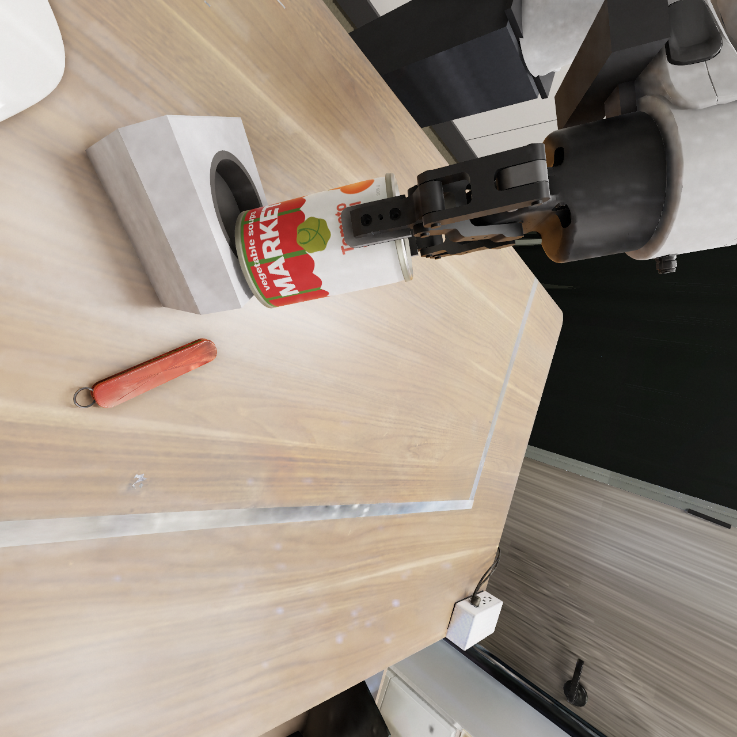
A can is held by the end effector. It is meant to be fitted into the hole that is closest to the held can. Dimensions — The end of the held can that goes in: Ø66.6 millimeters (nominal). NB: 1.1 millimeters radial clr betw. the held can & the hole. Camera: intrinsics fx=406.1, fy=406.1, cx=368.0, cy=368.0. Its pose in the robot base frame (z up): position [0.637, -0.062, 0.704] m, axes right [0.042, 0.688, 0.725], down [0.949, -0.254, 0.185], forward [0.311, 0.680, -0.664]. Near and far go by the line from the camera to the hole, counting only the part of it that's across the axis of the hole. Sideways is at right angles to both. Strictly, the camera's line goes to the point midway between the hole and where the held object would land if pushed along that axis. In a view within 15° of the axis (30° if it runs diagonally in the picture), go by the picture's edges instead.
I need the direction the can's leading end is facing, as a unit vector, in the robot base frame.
[0.17, -0.57, -0.80]
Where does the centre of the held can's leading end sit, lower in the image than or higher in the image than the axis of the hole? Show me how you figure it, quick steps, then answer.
Leading end at (260, 261), hole at (243, 214)
Gap along the axis ≈ 4.9 mm
Pushed straight in, it lands at (253, 262)
Its miss has a component of 49.3 px toward the bottom of the picture
Scale that way ≈ 1.55 px/mm
Offset = 49.3 / 1.55 = 31.8 mm
So: lower
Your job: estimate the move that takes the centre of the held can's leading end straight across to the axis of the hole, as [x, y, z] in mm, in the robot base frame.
[-31.9, 0.3, -5.6]
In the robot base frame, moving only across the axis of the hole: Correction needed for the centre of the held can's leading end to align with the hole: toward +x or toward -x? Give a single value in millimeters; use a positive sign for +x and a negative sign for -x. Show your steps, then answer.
Move toward the bottom of the picture ≈ -31.9 mm, along [0.99, 0.13, 0.07]
Move away from the viewer ≈ 5.6 mm, along [-0.07, 0.81, -0.58]
x: -31.9 × 0.99 + 5.6 × -0.07 = -32.0 mm
So: -32.0
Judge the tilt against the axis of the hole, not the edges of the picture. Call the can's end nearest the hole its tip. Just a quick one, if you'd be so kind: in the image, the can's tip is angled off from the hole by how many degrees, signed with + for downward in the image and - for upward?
+2°
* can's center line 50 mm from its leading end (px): (328, 245)
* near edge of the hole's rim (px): (220, 215)
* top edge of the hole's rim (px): (228, 158)
